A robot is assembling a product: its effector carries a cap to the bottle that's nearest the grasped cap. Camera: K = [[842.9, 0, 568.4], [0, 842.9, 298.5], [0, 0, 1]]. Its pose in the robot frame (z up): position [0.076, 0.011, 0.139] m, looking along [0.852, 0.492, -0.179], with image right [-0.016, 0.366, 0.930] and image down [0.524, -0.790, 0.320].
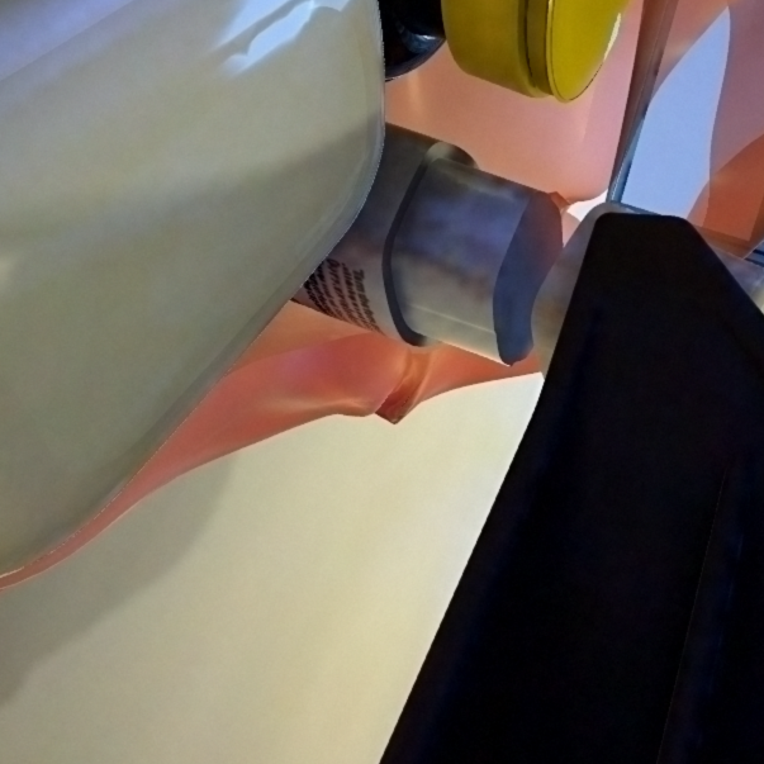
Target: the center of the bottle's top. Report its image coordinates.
(531, 284)

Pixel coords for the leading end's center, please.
(607, 314)

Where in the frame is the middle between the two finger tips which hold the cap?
(677, 285)

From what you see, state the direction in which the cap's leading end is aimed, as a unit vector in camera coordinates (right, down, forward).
[-0.80, -0.39, 0.46]

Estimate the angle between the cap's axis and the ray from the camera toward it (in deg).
66

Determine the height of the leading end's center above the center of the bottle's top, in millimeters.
12.5

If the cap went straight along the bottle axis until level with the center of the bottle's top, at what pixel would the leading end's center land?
(532, 288)

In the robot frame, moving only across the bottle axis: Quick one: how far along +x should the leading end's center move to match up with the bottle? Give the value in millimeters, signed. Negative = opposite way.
-2.1

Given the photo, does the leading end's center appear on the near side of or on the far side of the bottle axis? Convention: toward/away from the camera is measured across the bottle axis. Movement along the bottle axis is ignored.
Far side

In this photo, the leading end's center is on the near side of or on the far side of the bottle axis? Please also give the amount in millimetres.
2.0 mm to the far side

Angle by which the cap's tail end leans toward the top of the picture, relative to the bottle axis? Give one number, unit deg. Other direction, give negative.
-6

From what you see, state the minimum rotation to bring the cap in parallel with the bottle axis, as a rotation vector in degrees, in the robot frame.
[-14, 11, 0]

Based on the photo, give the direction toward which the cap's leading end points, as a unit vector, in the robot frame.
[0.20, 0.24, -0.95]

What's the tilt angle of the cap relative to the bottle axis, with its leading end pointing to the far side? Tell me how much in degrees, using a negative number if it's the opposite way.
17

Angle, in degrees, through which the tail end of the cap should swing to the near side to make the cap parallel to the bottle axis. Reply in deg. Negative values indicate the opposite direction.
-17
